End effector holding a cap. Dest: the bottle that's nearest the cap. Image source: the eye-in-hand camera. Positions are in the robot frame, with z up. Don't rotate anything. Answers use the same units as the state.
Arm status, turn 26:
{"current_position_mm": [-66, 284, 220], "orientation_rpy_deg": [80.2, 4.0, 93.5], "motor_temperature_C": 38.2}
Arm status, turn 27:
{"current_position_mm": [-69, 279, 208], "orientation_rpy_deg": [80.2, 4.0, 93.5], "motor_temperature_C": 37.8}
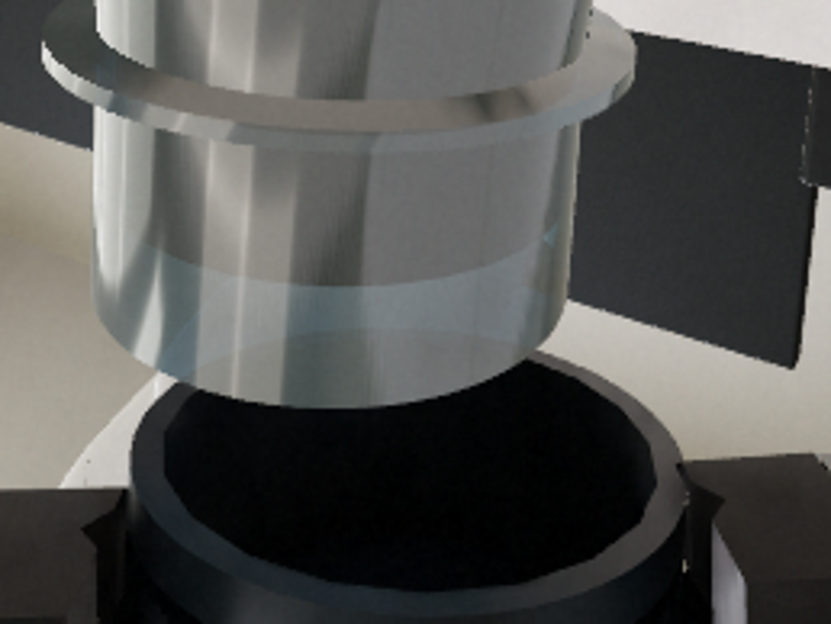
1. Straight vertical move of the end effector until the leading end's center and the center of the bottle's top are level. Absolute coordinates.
[-69, 279, 195]
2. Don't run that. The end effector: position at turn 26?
[-66, 284, 220]
